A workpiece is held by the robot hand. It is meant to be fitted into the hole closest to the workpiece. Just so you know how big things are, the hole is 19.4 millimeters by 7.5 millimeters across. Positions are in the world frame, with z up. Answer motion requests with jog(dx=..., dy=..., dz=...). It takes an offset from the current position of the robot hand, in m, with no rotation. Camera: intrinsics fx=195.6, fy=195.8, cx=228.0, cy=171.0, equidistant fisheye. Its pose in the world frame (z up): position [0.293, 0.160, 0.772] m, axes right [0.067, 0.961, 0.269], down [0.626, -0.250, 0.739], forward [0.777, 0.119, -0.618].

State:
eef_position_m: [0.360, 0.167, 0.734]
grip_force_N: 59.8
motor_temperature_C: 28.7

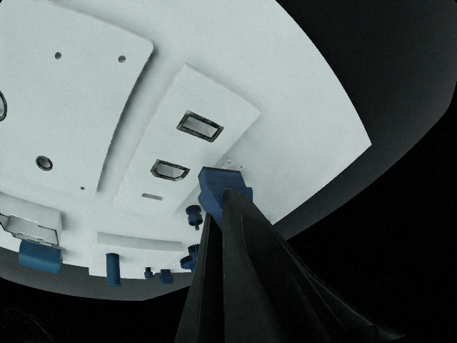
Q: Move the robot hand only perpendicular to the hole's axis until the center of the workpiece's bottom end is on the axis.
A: jog(dx=-0.003, dy=-0.002, dz=0.000)

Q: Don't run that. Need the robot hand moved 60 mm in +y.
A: jog(dx=0.000, dy=0.060, dz=0.000)
